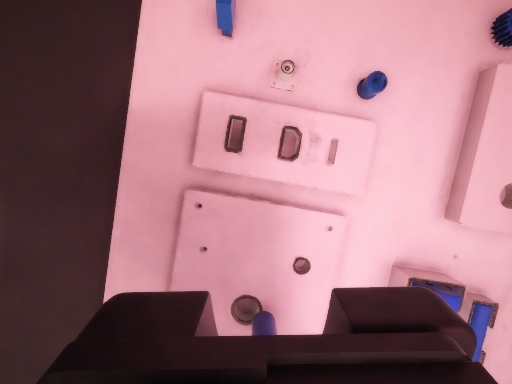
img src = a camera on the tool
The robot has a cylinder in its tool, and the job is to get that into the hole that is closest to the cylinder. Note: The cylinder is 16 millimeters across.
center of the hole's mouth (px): (246, 309)
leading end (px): (263, 322)
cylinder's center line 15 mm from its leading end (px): (264, 333)
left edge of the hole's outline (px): (234, 310)
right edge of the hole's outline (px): (258, 309)
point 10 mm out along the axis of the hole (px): (246, 318)
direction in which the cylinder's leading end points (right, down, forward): [0.01, 0.07, 1.00]
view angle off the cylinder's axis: 23 degrees
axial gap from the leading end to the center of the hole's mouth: 6.7 mm
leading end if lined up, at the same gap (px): (246, 315)
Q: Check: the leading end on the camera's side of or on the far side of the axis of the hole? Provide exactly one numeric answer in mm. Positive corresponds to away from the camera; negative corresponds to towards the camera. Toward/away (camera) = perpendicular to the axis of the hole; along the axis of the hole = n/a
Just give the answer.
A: 5.4
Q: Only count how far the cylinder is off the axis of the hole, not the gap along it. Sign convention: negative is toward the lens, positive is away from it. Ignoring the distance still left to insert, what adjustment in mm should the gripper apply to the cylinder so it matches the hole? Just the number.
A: -5.4
